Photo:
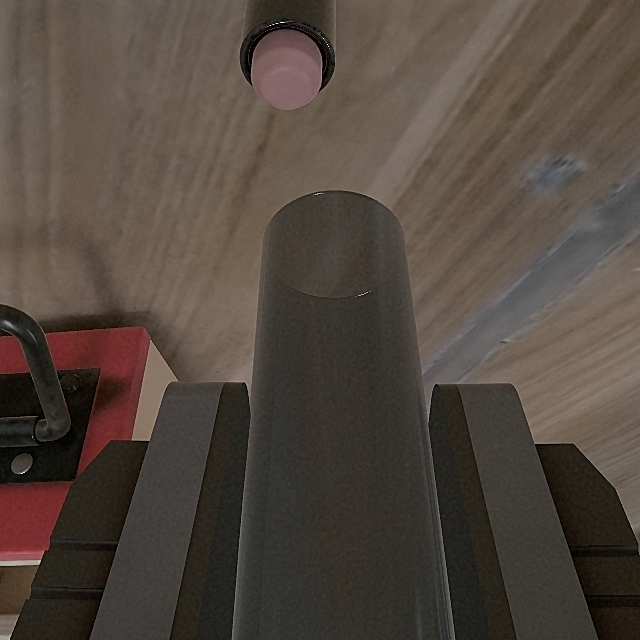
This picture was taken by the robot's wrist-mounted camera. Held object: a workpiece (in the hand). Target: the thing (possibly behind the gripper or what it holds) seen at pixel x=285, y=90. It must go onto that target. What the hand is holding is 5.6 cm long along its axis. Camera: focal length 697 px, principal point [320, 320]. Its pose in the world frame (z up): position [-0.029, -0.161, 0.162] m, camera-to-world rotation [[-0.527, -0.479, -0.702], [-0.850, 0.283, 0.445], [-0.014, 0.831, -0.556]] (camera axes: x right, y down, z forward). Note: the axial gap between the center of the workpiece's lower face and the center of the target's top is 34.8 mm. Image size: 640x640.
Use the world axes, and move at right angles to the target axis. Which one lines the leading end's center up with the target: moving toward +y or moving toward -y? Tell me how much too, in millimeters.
+y, 7.9 mm

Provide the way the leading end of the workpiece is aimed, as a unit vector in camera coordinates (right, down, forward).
[0.00, -0.73, 0.69]

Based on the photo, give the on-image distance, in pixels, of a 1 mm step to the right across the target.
6.2

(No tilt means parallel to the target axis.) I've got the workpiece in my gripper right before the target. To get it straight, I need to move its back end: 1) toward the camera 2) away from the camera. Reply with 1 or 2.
2

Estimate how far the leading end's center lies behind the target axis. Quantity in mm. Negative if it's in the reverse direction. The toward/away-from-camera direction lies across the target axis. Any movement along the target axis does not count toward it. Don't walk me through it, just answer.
-2.7

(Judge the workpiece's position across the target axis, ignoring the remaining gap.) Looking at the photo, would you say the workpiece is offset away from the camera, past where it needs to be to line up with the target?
No

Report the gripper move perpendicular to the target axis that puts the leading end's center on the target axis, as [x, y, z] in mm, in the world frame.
[2.1, 7.9, 0.0]

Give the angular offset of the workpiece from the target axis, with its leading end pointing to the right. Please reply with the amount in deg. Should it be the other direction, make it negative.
0

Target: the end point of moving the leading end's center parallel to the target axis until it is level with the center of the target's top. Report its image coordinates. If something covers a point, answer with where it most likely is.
[334, 78]

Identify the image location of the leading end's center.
[333, 248]

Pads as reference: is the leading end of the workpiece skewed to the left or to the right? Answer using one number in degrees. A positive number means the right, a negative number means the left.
-1

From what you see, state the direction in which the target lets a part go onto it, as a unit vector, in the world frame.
[0.00, 0.00, -1.00]

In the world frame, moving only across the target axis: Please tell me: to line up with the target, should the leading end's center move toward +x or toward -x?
+x

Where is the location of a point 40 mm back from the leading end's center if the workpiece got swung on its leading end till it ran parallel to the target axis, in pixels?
[332, 563]

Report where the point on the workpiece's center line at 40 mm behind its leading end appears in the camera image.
[340, 536]

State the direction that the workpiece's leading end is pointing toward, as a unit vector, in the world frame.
[-0.14, 0.10, -0.99]

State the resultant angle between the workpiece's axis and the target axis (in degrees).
10°
